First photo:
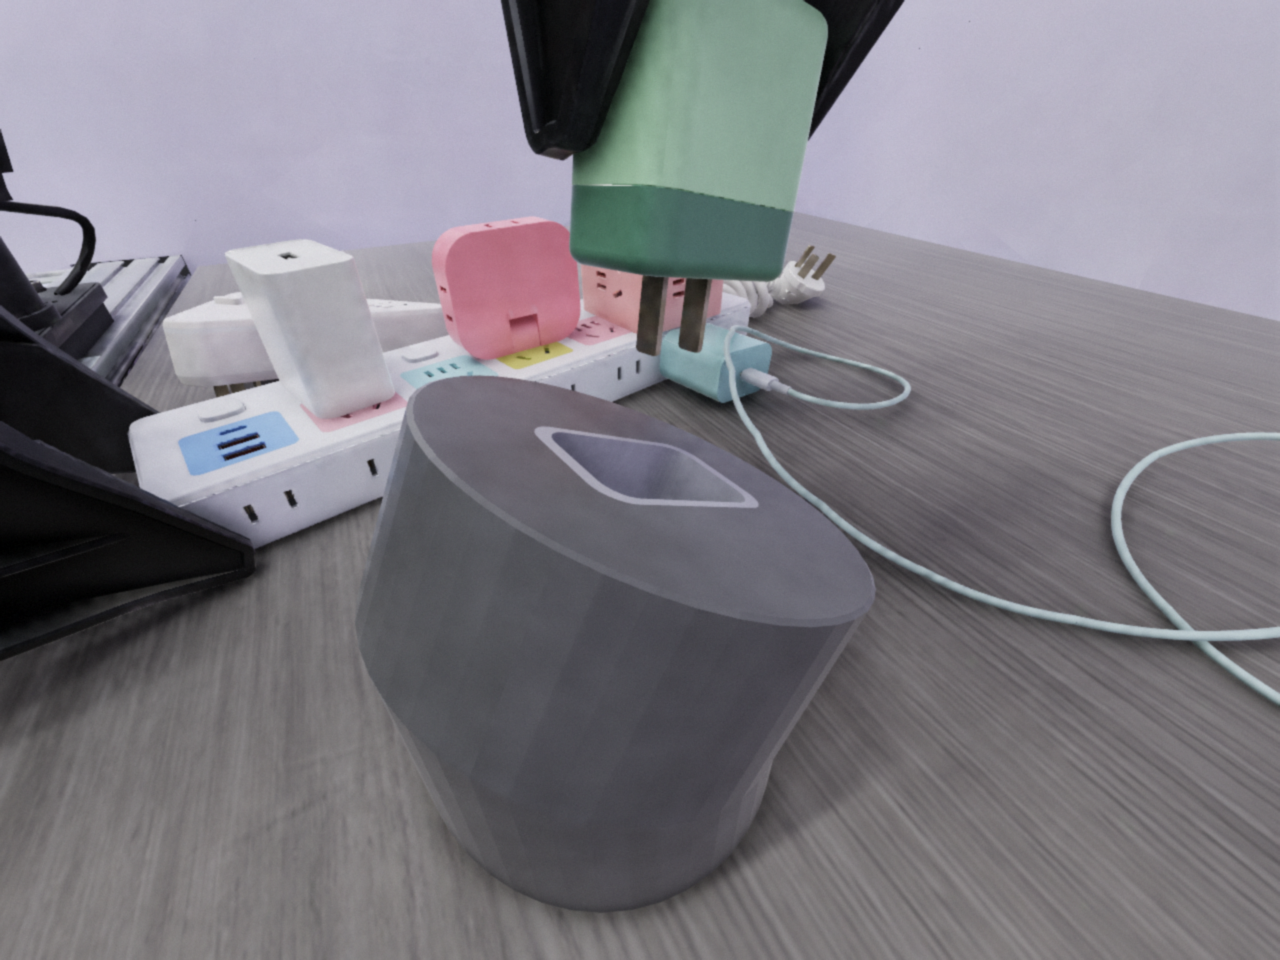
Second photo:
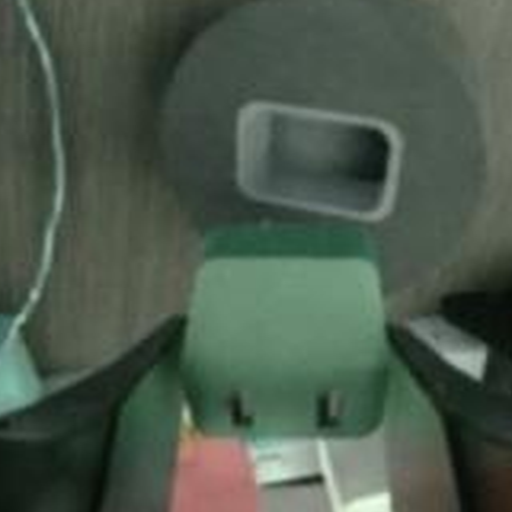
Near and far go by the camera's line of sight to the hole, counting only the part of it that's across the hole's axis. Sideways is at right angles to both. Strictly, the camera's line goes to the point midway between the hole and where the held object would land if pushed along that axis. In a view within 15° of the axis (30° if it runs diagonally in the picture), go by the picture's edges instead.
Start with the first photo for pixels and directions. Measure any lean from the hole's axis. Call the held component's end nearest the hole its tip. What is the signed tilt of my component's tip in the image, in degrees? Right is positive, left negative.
15.6°

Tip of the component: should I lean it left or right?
Left.

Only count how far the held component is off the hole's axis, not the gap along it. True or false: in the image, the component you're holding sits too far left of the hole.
True

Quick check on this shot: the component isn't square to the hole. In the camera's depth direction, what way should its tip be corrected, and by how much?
Toward the camera, 6.4°

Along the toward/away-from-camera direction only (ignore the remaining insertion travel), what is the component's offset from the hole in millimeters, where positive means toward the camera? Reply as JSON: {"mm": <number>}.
{"mm": -7}
